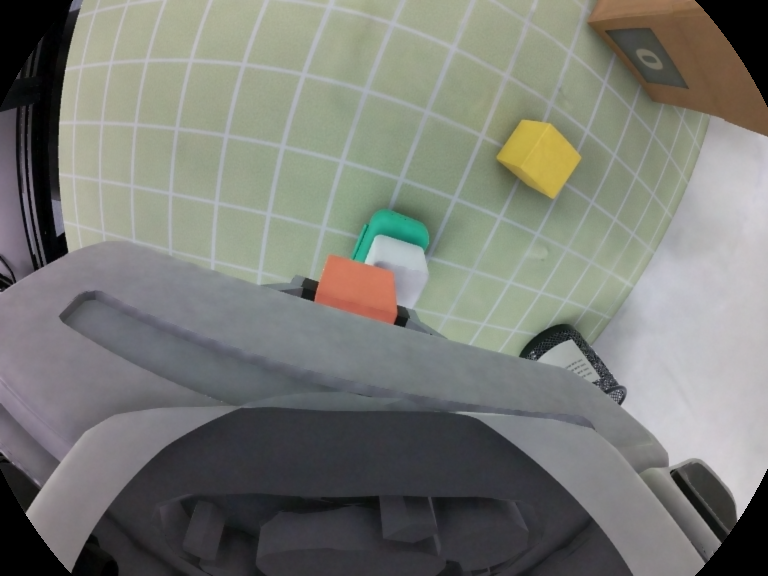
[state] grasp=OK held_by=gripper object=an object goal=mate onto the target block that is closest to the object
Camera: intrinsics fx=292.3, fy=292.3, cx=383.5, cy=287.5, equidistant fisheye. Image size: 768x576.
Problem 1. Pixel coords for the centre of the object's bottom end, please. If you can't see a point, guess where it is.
(353, 290)

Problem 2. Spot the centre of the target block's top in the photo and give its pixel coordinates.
(393, 290)

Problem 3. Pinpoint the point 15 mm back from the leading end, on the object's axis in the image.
(351, 307)

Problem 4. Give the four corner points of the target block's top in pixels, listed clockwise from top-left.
(374, 257), (431, 274), (408, 318), (355, 306)

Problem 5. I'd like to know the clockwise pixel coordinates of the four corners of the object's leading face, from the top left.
(328, 253), (394, 270), (376, 322), (317, 308)

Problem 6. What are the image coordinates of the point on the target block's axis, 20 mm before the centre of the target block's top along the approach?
(397, 313)

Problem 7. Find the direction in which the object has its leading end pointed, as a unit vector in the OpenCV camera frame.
[0.01, -0.55, 0.84]

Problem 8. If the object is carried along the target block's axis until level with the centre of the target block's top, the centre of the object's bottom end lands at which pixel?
(353, 285)

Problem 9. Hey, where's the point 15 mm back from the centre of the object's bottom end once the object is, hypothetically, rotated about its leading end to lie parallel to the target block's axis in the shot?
(353, 307)

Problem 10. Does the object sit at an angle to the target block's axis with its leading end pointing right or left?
right

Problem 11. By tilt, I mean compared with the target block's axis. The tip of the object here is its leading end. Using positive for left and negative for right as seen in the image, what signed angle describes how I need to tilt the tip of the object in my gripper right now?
5°

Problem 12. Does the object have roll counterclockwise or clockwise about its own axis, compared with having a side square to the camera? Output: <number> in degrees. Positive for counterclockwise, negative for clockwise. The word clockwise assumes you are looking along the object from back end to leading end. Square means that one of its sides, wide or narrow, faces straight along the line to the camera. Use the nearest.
-5

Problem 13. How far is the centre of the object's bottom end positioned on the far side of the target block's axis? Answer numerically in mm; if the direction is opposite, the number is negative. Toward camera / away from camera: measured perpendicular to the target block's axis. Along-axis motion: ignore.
-5.8

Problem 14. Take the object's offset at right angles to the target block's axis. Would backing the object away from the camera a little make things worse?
No

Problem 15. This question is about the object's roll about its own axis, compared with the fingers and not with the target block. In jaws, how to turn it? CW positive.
+4°

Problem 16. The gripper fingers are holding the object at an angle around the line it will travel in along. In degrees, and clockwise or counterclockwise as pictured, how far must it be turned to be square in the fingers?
4 degrees, clockwise

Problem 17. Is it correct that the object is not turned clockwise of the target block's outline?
Yes

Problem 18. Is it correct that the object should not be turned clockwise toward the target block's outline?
No

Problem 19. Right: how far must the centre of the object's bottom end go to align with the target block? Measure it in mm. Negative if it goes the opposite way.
21.2

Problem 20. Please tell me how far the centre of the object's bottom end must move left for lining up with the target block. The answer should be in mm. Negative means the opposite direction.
-21.2

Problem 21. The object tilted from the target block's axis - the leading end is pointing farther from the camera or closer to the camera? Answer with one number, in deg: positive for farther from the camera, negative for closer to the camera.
1

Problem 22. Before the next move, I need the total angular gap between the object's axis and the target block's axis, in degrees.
6 deg

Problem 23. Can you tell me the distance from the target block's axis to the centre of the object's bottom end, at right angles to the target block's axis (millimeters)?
22.0 mm
